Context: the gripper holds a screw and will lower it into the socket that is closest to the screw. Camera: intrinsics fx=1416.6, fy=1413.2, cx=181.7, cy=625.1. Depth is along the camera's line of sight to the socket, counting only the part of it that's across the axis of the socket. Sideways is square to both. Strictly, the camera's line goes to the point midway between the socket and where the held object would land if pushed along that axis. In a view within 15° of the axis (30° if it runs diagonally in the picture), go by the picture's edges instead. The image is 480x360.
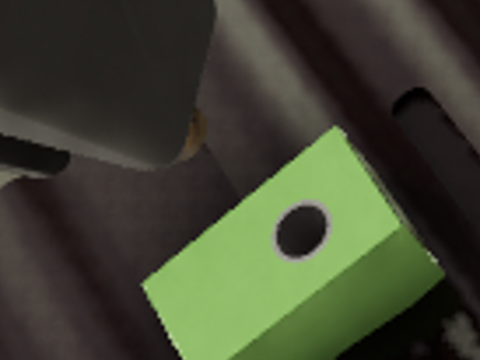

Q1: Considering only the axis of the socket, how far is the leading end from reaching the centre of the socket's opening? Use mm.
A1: 23.0 mm
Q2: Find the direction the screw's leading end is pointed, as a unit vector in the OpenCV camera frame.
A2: [0.52, 0.11, 0.85]
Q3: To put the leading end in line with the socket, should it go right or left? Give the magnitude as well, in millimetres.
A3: 1.4 mm right
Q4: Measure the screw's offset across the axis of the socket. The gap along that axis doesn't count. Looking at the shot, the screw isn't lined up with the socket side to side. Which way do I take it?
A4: Right
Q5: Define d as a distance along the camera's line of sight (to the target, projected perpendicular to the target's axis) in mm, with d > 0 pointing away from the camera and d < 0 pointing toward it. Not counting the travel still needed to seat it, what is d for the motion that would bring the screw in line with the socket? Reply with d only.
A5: 0.9
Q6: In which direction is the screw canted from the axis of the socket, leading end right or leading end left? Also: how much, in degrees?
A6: Unclear from this view: probably between 20° left and 9° right. I'd look again from closer, or from another side.
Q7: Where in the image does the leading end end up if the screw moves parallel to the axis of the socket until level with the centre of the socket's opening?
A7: x=297, y=246
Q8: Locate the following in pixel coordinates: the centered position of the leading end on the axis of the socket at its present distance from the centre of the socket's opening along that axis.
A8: x=190, y=118
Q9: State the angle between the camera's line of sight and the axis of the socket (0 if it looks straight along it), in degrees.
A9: 36
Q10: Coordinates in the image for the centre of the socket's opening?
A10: x=301, y=231
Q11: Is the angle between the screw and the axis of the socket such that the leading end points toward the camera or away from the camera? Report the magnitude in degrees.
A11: Unclear from this view: somewhere between 6° toward and 23° away. I'd look again from closer, or from another side.
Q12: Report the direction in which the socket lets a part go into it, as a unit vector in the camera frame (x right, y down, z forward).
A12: [0.49, 0.19, 0.85]
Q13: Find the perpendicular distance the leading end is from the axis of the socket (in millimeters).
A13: 1.7
